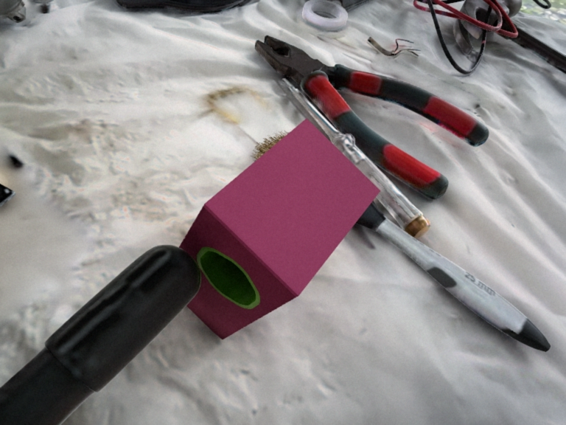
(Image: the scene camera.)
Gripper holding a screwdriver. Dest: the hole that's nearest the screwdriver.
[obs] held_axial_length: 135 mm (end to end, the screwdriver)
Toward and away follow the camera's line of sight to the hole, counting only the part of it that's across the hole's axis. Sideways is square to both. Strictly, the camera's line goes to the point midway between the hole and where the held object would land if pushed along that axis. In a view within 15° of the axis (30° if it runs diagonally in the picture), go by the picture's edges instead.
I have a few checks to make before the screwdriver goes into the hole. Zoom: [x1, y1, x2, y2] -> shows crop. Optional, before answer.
[0, 95, 330, 425]
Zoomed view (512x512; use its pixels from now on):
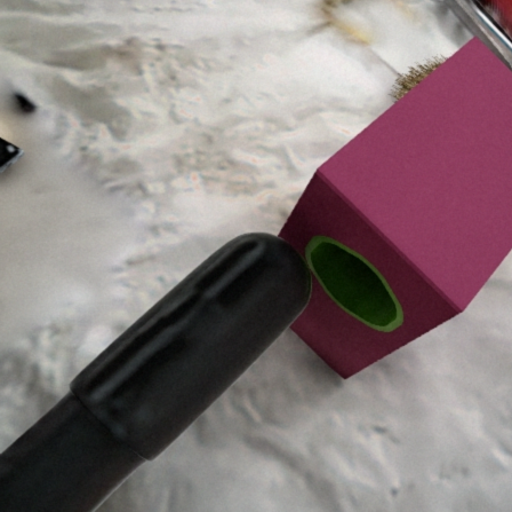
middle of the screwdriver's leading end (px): (292, 252)
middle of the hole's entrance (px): (352, 285)
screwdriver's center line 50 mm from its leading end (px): (72, 465)
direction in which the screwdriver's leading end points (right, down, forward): [0.61, -0.65, 0.45]
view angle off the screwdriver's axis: 76°
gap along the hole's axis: 4.3 mm
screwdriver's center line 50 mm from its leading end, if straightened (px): (63, 462)
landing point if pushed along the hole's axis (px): (307, 238)
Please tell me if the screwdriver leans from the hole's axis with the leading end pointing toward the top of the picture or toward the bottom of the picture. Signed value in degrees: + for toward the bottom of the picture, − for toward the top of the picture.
-1
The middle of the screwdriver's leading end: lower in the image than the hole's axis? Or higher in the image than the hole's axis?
higher
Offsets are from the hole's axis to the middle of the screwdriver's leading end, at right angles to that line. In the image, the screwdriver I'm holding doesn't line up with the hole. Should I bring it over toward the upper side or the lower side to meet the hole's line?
lower
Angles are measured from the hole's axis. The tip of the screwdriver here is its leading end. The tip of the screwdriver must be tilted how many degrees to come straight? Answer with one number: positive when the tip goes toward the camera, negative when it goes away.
-9°
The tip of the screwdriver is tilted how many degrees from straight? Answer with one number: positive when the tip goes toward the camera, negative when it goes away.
+9°
